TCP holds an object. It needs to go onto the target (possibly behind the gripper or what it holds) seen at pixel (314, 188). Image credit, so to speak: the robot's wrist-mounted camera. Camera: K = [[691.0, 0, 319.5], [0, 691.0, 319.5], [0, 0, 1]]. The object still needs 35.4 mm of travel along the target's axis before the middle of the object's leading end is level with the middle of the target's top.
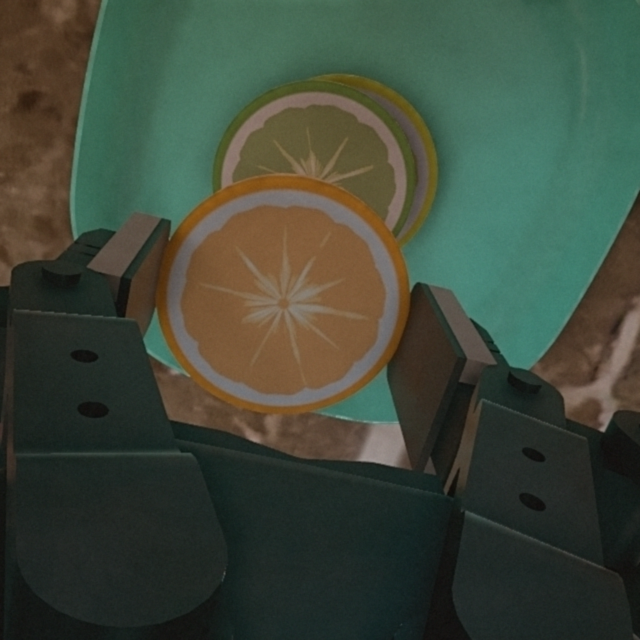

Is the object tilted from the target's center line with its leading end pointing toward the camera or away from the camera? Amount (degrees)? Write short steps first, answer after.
Leading end at (283, 289)
10 mm back along its center line: (284, 307)
If it were straight, that would be at (282, 311)
The difference has a component of 4.3 px toward the camera
At about 4.57 px/mm, that's 4.3 / 4.57 = 0.9 mm
Its back end leans asin(0.9 / 10) = 5° that way, so its leading end points away from the camera
Answer: away, 5 deg
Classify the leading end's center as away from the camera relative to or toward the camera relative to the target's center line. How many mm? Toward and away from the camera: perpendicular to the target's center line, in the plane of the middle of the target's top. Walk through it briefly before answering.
Leading end at (283, 289), target at (314, 188)
Gap along the axis ≈ 35.4 mm
Pushed straight on, it lands at (287, 230)
Its miss has a component of 42.2 px away from the camera
Scale that way ≈ 3.84 px/mm
Offset = 42.2 / 3.84 = 11.0 mm
Answer: away, 11.0 mm
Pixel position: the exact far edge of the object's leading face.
(284, 393)
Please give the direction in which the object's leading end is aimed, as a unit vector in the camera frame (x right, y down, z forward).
[-0.05, -0.38, 0.92]
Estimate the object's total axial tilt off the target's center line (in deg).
6 deg
